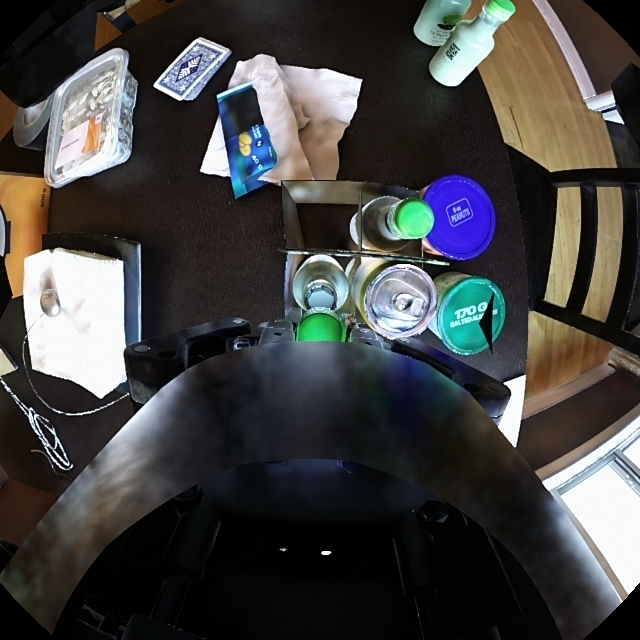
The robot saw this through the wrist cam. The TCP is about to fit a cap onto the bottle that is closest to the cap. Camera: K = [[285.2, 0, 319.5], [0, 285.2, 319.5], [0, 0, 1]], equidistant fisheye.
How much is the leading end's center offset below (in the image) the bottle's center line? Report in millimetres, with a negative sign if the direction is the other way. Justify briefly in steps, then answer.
Leading end at (319, 327), bottle at (320, 304)
Gap along the axis ≈ 6.1 mm
Pushed straight on, it lands at (319, 324)
Its miss has a component of 20.0 px down in the image
Scale that way ≈ 1.55 px/mm
Offset = 20.0 / 1.55 = 12.9 mm
=> +12.9
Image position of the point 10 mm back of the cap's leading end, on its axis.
(319, 331)
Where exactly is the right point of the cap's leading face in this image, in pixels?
(341, 327)
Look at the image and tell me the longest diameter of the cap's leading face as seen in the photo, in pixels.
42
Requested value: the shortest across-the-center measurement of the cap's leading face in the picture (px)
41
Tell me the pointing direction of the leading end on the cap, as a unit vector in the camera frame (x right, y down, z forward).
[0.00, -0.21, 0.98]
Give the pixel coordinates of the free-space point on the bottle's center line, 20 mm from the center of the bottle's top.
(320, 312)
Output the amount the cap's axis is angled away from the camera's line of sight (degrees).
14
